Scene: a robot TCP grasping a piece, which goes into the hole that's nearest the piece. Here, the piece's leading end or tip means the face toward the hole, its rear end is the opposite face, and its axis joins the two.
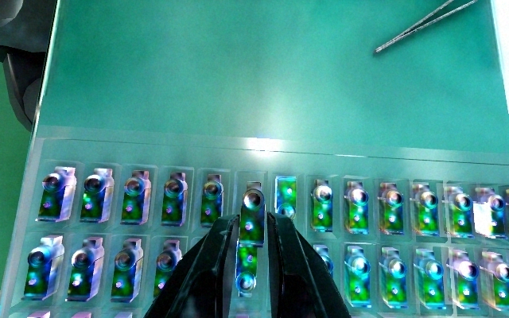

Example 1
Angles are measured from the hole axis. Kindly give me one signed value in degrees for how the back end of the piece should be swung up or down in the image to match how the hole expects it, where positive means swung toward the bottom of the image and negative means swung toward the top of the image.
+6°
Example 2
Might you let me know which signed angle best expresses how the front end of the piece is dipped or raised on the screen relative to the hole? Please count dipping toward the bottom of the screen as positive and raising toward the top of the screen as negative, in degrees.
+6°
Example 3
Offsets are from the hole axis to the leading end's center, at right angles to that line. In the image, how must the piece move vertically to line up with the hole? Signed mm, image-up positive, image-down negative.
+3.8 mm
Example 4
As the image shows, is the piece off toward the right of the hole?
Yes
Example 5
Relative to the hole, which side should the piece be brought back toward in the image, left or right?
Left
